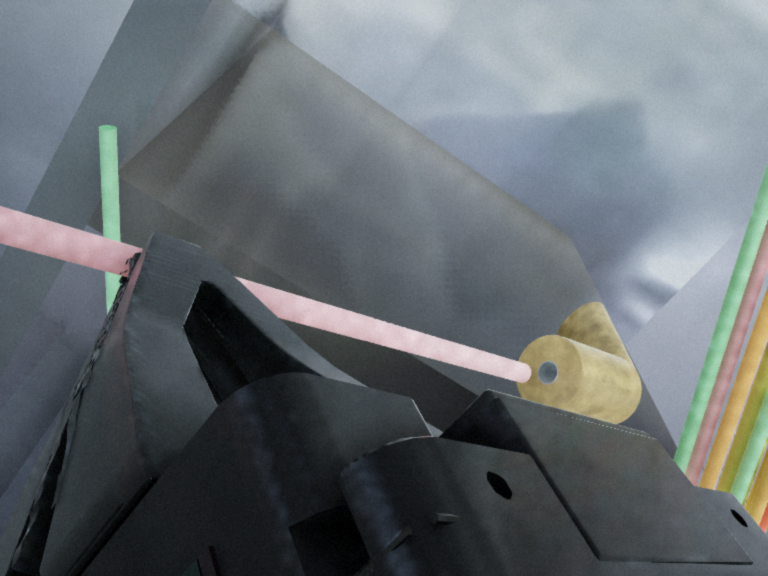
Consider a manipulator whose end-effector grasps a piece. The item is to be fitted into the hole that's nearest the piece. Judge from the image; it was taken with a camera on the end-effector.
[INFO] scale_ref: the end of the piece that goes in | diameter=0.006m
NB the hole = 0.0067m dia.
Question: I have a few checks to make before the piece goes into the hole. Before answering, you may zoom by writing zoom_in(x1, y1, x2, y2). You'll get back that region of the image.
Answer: zoom_in(440, 330, 570, 460)
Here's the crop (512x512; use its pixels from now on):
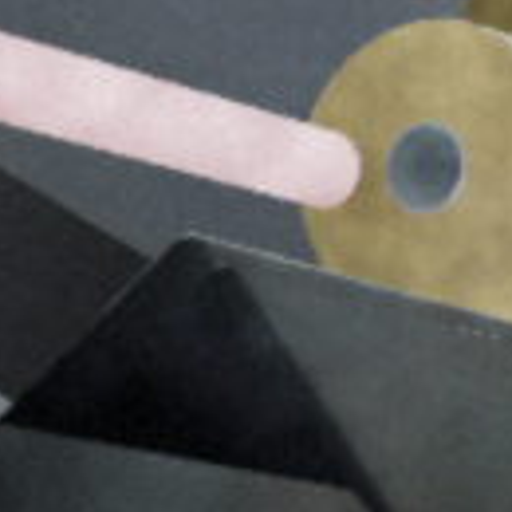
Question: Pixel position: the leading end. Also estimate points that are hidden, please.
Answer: (326, 169)
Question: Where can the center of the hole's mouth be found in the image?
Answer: (424, 167)
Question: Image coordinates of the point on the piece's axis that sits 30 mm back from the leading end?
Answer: (88, 102)
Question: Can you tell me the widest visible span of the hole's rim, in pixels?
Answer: 84 px
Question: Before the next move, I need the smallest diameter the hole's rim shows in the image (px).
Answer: 72 px
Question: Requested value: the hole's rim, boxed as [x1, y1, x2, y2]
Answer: [389, 126, 461, 209]
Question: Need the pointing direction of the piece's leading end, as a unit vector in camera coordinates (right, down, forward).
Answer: [0.68, 0.24, 0.69]
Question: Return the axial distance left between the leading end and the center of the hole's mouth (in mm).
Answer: 10.6 mm
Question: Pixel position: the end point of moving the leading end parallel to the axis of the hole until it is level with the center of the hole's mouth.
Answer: (400, 190)
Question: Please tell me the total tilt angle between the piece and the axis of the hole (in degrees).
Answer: 0°
